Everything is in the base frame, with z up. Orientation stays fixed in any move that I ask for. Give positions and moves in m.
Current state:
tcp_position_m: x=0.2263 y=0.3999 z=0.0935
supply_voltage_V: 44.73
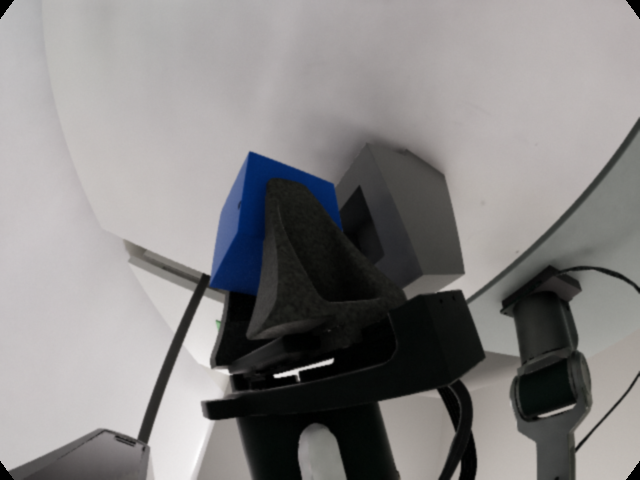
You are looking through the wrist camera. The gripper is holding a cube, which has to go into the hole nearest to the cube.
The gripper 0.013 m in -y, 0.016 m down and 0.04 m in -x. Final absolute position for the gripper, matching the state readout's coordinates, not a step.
x=0.1863 y=0.3869 z=0.0775
